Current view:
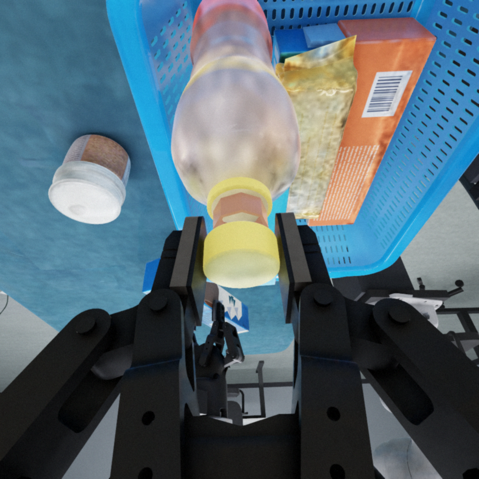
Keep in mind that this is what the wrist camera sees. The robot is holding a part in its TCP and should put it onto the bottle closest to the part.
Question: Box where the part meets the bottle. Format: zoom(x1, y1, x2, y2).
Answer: zoom(180, 140, 320, 280)
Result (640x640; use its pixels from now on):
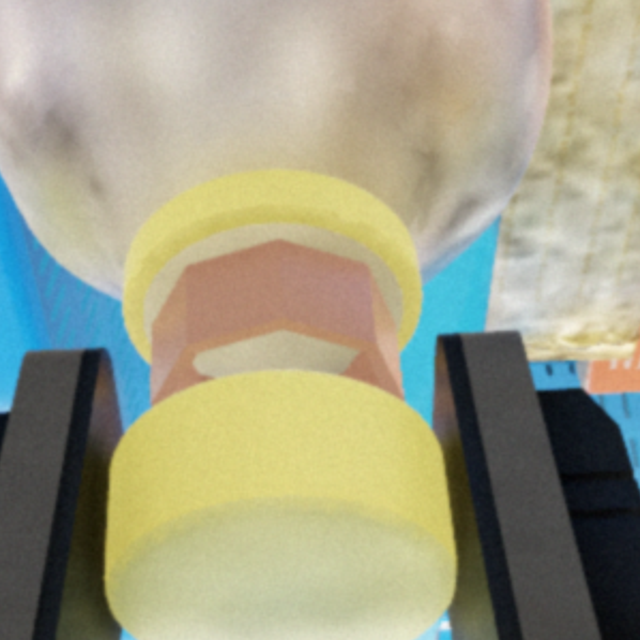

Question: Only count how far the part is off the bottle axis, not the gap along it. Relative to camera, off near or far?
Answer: Near

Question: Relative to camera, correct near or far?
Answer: Far
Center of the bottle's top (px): (277, 403)
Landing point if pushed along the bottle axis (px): (271, 380)
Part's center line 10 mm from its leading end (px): (280, 564)
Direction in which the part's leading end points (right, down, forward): [-0.04, -0.81, 0.59]
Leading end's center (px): (276, 467)

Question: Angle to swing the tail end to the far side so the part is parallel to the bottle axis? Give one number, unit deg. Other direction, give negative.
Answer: 0

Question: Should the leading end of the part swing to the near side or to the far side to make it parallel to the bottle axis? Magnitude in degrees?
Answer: 0°

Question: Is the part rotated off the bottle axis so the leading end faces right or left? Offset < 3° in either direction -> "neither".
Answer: neither
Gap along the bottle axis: 10.0 mm
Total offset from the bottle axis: 3.6 mm
